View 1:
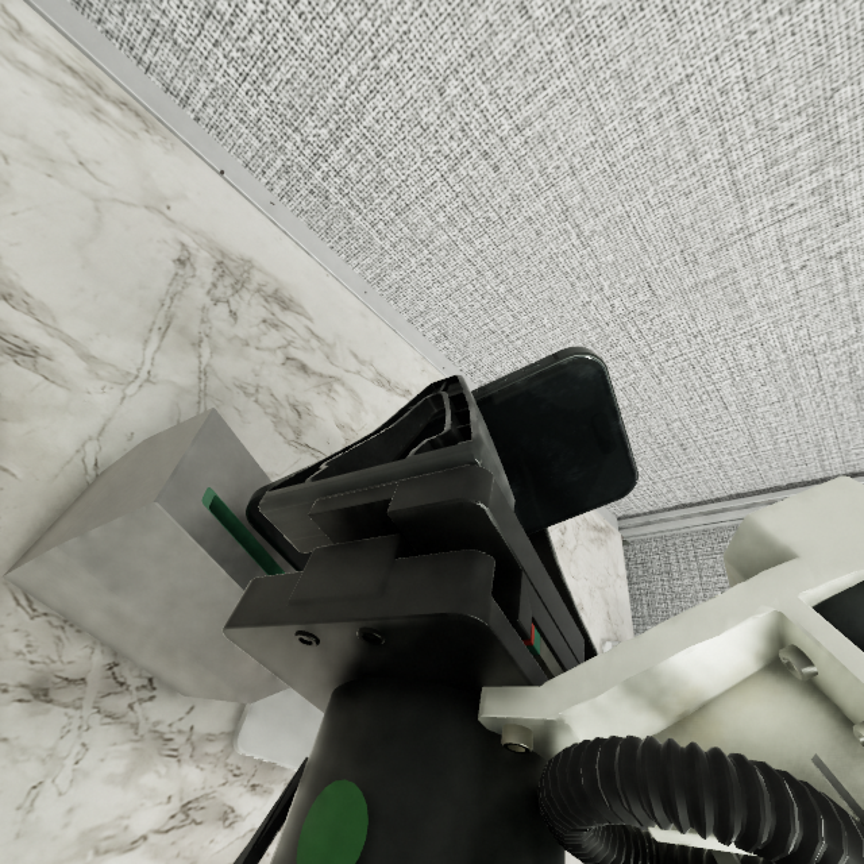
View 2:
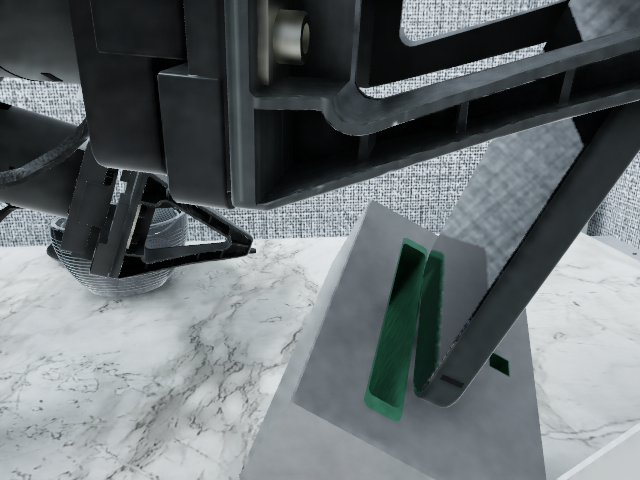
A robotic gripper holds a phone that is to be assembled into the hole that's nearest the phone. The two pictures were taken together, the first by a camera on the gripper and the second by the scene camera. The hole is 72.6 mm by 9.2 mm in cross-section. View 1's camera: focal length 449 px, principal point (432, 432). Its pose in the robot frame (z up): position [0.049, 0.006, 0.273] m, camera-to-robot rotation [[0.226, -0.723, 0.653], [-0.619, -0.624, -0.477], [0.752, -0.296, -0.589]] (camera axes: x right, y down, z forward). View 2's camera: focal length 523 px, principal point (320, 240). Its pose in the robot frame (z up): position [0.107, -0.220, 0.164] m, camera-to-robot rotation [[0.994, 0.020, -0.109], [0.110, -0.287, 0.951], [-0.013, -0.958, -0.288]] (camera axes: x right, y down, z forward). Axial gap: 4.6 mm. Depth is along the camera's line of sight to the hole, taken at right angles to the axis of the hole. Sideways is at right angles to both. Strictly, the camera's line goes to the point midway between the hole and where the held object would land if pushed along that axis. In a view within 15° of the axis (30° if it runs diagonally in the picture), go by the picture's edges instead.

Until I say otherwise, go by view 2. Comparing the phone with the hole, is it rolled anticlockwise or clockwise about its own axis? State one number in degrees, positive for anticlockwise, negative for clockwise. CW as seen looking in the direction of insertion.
0.6
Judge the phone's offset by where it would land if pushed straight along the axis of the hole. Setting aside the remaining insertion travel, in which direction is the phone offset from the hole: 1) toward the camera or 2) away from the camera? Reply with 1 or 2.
1
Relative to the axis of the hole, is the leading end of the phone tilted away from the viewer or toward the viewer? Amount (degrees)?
Toward, 1.8°
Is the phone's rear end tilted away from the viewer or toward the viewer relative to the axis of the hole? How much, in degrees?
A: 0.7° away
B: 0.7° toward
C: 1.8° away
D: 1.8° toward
C
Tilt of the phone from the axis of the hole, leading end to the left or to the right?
Right
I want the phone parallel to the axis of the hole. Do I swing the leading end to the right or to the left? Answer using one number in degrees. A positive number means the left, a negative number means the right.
6.4
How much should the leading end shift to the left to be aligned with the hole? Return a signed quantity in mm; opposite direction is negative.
9.2
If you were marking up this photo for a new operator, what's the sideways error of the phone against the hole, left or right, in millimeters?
Right, 9.2 mm
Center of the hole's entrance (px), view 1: (267, 563)
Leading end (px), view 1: (289, 558)
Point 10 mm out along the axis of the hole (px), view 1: (288, 553)
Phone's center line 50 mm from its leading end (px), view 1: (391, 515)
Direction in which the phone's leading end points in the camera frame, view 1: [-0.90, 0.41, 0.18]
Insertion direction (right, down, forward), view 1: [-0.91, 0.40, 0.07]
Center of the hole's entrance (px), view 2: (402, 310)
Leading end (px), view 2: (429, 328)
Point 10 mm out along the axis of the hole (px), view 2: (419, 288)
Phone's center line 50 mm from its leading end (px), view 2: (523, 177)
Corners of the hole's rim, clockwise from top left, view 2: (403, 242), (426, 254), (400, 410), (367, 392)
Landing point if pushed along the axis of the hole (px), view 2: (420, 338)
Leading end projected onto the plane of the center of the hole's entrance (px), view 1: (280, 562)
